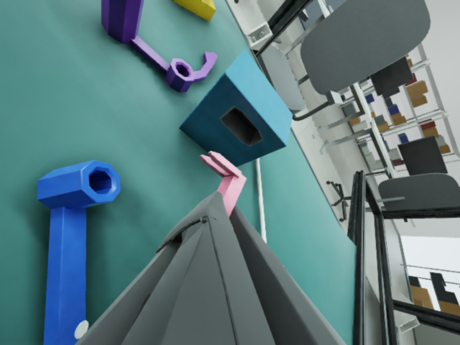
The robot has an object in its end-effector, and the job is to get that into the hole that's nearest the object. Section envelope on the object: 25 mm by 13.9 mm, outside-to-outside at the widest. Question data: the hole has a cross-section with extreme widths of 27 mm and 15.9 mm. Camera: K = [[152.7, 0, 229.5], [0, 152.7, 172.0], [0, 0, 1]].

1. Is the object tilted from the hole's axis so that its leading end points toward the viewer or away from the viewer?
toward

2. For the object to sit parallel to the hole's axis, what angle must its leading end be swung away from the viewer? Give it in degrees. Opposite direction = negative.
11

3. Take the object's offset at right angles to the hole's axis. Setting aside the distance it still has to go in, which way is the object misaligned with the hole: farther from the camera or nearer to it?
Nearer

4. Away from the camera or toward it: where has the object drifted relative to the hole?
Toward it

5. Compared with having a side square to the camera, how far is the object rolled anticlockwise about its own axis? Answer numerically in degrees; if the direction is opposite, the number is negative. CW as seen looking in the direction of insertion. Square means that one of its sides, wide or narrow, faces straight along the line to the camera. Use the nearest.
-26

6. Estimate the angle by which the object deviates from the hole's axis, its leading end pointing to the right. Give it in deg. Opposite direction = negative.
3

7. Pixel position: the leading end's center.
[224, 165]

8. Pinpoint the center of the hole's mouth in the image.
[242, 128]

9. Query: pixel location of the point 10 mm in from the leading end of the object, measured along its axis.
[216, 182]

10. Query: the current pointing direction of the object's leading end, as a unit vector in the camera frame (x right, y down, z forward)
[0.42, -0.83, 0.38]

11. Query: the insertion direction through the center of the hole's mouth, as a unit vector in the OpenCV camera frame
[0.32, -0.77, 0.55]

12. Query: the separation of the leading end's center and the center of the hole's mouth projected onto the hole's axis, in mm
34.1

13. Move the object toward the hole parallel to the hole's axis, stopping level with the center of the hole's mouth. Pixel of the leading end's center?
[243, 126]

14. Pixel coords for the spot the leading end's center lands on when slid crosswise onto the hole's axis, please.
[224, 168]
